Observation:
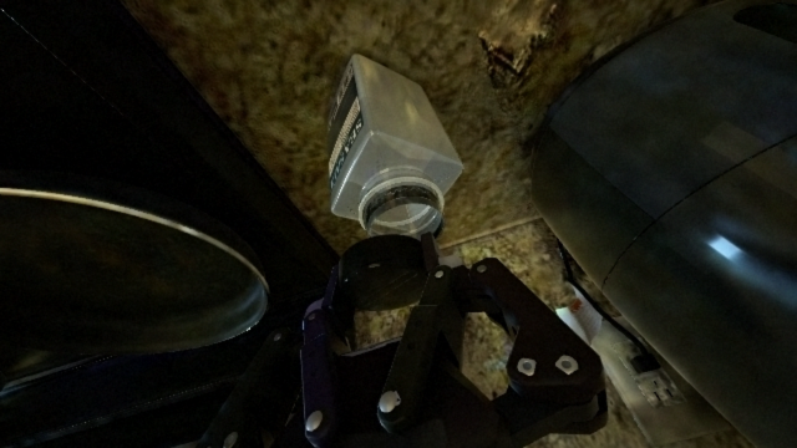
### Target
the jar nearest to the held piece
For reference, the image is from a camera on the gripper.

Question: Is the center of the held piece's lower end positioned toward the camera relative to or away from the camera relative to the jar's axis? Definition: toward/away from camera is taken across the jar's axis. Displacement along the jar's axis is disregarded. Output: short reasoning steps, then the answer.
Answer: Leading end at (385, 262), jar at (406, 230)
Gap along the axis ≈ 11.7 mm
Pushed straight on, it lands at (382, 246)
Its miss has a component of 10.4 px away from the camera
Scale that way ≈ 0.98 px/mm
Offset = 10.4 / 0.98 = 10.6 mm
Final answer: Away
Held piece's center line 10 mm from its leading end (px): (387, 276)
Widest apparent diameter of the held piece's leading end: 91 px
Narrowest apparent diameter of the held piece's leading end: 50 px
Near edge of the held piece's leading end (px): (377, 235)
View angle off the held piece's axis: 57 deg
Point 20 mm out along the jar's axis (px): (414, 257)
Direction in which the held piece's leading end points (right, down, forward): [-0.15, -0.75, 0.64]
